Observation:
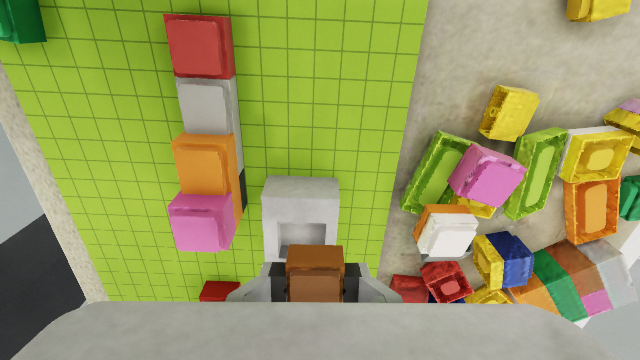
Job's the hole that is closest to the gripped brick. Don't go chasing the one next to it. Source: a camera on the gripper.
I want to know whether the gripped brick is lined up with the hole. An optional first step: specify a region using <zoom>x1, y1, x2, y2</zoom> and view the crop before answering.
<zoom>250, 170, 420, 340</zoom>
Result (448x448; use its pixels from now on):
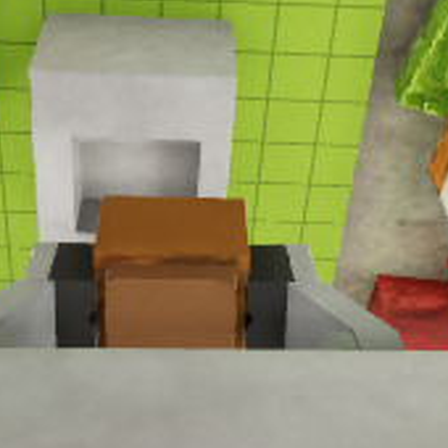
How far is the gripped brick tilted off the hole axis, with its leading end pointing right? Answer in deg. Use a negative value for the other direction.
0
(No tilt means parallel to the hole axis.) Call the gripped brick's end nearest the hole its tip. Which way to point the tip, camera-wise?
Toward the camera.
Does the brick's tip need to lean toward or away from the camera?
It needs to lean toward the camera.
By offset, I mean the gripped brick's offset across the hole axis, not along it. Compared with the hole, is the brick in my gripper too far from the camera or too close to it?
It's too close to the camera.
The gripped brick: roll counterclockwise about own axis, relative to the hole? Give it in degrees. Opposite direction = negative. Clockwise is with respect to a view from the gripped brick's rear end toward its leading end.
1
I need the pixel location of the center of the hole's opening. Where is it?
(135, 188)
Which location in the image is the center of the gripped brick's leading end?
(172, 252)
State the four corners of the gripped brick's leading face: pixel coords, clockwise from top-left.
(102, 194), (244, 197), (237, 305), (106, 302)
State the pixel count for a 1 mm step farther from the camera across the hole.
2.9
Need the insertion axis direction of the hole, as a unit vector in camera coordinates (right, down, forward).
[0.01, -0.48, 0.88]
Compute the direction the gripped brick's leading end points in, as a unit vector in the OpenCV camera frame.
[0.01, -0.41, 0.91]
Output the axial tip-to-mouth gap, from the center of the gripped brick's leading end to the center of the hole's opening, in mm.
29.0
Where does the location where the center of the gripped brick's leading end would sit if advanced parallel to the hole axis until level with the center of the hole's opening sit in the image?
(175, 171)
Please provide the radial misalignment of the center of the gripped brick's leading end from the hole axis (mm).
12.3
